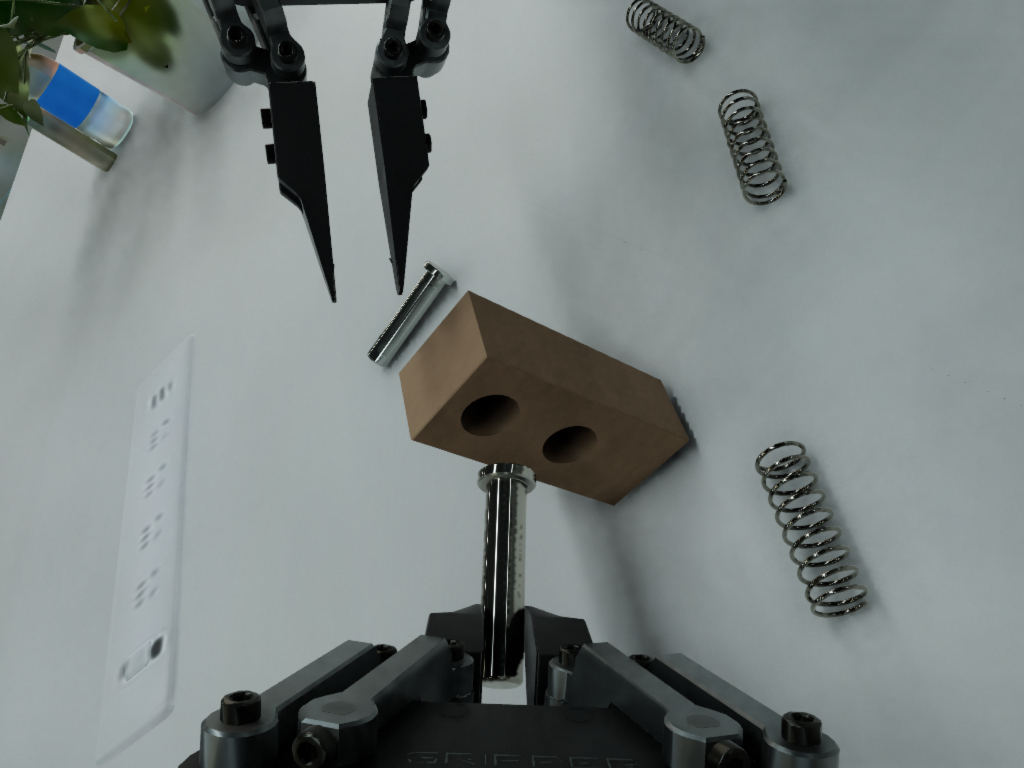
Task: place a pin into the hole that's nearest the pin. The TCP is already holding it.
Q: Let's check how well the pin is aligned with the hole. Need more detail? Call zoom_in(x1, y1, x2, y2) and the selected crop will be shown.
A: zoom_in(400, 358, 810, 768)
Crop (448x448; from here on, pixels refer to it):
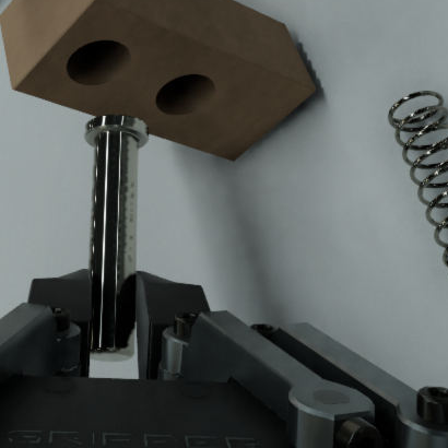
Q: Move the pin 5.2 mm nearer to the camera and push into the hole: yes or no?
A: No. Tilt the pin's rear end 15° to the right and 11° nearer to the camera, pivoting on its leading end. Then make that move, and push it straight in.
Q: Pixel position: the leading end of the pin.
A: (116, 127)
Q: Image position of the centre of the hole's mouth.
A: (98, 63)
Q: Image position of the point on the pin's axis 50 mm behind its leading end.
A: (110, 320)
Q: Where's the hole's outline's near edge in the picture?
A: (93, 41)
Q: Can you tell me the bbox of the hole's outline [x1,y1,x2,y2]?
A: [66, 40, 130, 85]
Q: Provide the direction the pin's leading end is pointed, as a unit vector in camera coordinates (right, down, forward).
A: [0.03, -0.86, 0.51]
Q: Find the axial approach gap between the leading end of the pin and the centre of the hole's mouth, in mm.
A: 18.7 mm
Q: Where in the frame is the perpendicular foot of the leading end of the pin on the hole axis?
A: (113, 115)
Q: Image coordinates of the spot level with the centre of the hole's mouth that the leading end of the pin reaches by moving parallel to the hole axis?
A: (102, 75)
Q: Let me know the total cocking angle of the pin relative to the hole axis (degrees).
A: 19°
